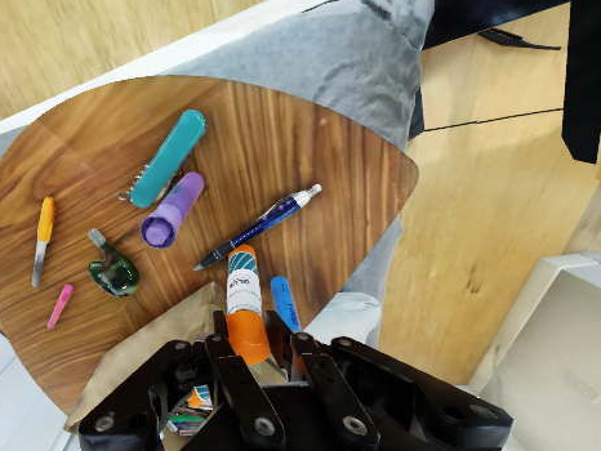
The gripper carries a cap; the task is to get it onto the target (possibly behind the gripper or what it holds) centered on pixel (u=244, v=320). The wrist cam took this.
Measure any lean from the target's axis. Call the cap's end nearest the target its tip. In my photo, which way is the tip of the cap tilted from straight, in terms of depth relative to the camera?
Toward the camera

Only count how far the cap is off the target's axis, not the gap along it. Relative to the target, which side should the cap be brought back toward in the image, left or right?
Right

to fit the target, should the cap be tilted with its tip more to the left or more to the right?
right

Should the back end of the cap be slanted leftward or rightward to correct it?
It should be slanted leftward.

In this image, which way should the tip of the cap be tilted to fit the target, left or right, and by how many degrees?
Right, 7 degrees
